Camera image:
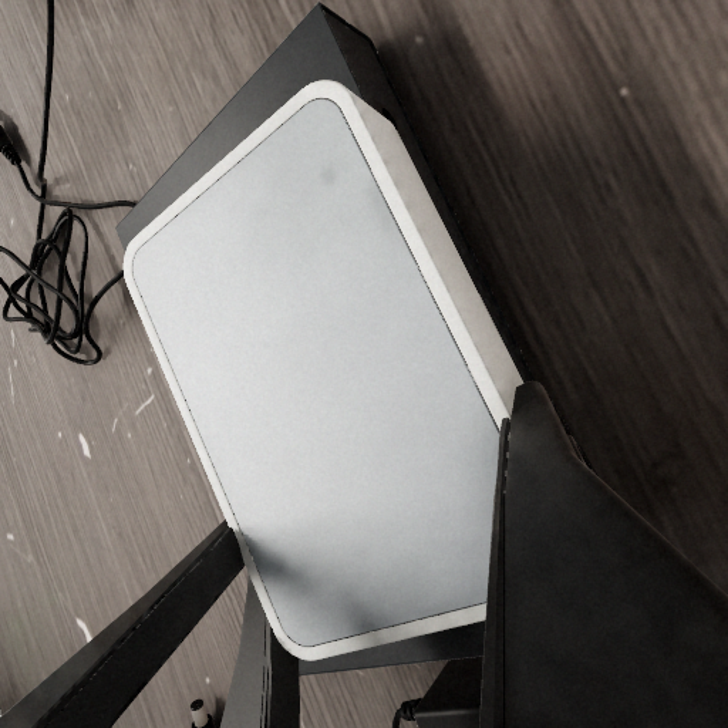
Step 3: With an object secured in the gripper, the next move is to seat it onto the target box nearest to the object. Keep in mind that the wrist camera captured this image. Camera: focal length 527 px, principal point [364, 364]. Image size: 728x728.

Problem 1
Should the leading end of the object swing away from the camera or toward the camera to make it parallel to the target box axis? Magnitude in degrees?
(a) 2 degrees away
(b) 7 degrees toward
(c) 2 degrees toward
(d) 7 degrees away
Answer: b

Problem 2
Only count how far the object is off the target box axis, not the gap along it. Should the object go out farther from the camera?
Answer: Yes

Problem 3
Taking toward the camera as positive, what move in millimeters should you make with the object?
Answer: -23 mm

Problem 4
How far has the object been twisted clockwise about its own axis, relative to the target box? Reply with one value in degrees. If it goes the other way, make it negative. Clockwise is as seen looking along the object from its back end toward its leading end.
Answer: -1

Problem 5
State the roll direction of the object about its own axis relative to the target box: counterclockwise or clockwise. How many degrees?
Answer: counterclockwise, 1 degree
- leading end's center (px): [358, 377]
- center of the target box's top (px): [302, 381]
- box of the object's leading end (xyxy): [182, 101, 604, 614]
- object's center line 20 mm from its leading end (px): [313, 389]
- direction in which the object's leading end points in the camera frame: [0.44, -0.10, 0.89]
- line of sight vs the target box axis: 41 degrees
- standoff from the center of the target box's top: 7 mm
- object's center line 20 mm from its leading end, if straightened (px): [304, 392]
